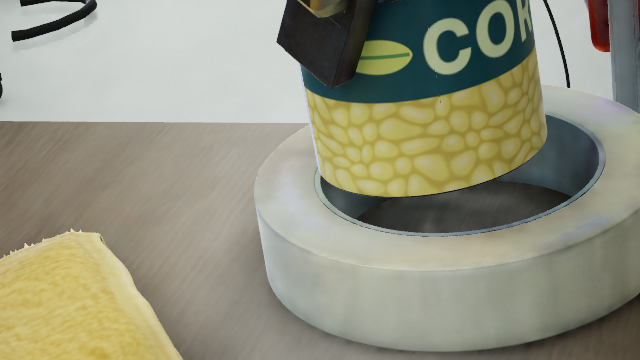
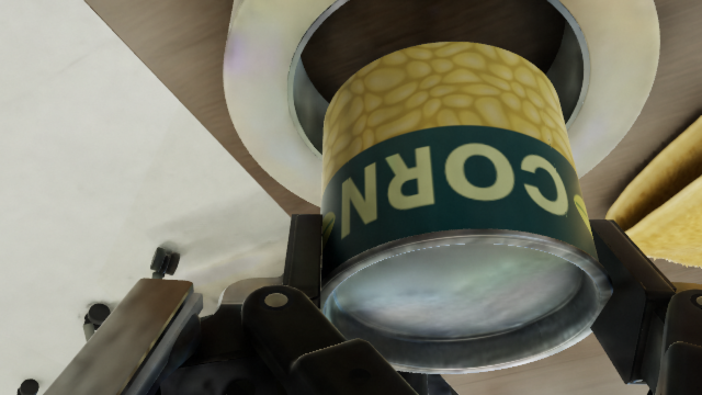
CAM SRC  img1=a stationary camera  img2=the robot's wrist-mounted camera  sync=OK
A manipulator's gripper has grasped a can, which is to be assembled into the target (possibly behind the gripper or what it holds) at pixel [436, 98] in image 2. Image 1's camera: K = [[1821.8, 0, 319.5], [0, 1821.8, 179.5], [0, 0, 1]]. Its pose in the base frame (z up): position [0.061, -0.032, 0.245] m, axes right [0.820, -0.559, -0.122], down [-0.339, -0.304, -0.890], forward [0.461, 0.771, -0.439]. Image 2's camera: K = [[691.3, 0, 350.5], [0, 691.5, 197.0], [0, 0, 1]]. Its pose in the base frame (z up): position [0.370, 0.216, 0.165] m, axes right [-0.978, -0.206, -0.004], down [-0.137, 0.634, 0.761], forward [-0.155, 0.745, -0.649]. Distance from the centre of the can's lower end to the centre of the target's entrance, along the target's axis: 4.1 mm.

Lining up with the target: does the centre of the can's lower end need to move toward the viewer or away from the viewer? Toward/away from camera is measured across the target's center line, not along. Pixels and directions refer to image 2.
toward

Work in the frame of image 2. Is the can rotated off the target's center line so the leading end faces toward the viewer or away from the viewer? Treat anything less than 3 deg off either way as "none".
toward

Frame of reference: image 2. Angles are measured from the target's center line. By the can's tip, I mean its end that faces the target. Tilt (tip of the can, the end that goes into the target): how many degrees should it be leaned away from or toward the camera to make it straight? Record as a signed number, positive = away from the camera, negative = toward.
4°

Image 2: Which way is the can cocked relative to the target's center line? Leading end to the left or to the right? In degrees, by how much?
right, 1 deg

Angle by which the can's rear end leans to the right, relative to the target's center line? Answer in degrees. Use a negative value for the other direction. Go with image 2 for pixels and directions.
-1

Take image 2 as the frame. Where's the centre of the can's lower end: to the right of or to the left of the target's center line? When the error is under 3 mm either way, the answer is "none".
none

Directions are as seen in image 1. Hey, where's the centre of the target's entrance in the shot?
(458, 165)

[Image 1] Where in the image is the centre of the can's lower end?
(432, 148)

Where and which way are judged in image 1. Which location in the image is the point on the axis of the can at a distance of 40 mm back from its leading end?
(409, 11)

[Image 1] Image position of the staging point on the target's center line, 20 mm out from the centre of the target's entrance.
(451, 99)

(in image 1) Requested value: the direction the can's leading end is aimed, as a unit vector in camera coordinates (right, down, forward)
[0.17, 0.90, 0.39]

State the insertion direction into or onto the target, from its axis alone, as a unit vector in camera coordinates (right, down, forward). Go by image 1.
[0.12, 0.89, 0.44]

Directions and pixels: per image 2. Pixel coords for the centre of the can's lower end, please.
(440, 130)

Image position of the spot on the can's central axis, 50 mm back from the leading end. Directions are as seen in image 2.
(456, 293)

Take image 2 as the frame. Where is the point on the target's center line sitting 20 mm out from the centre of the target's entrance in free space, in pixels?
(442, 152)

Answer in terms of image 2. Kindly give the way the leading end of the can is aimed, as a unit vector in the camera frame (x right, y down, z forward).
[0.00, -0.80, 0.59]

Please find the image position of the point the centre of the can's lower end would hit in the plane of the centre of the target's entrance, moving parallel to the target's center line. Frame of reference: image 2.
(438, 119)

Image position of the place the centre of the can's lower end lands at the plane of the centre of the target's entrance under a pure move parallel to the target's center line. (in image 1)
(433, 161)

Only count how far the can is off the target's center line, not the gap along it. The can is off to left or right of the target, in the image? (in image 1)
Left
